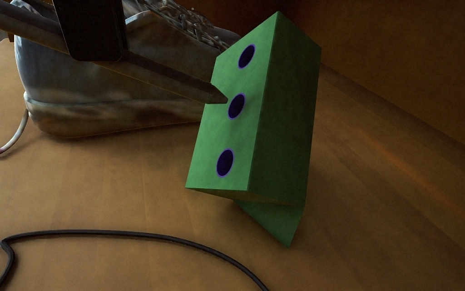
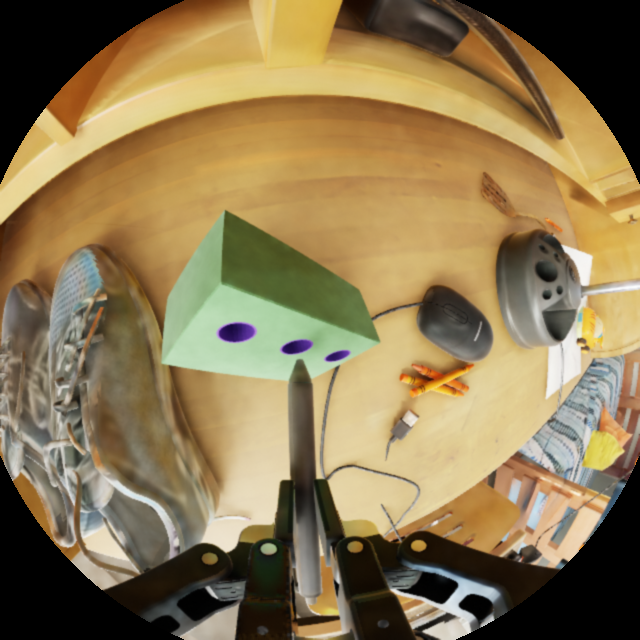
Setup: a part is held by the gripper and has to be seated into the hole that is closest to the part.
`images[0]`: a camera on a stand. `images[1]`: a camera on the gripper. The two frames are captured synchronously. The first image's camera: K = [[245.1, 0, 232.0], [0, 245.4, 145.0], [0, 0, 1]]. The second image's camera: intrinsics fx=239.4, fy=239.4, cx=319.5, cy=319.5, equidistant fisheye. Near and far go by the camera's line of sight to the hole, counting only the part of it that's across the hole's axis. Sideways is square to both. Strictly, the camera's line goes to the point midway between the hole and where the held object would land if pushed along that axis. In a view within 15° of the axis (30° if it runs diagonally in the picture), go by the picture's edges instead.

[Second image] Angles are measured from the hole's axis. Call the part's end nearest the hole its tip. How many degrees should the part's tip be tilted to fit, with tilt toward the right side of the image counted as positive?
-12°
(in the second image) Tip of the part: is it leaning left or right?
Right.
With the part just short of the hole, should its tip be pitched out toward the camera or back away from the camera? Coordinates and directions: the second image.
Back away from the camera
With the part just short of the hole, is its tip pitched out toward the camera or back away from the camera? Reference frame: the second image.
Out toward the camera
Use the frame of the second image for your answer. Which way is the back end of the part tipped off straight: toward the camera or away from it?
The back end is tipped away from the camera.
